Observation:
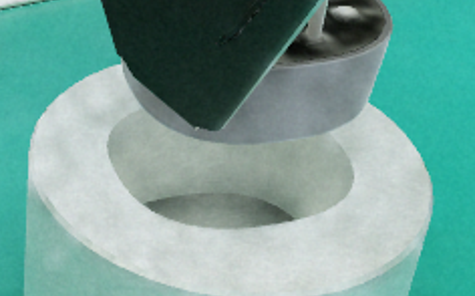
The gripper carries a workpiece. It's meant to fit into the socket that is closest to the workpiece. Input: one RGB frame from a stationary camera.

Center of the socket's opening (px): (229,156)
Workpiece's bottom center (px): (242,84)
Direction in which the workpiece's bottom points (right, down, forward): [-0.05, 0.80, 0.59]
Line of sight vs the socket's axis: 54°
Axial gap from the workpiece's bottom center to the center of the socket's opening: 11.6 mm
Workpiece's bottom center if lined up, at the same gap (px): (242,73)
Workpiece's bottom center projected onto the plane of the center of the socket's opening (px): (228,168)
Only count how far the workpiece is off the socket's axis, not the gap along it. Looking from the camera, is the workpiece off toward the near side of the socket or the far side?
Near side
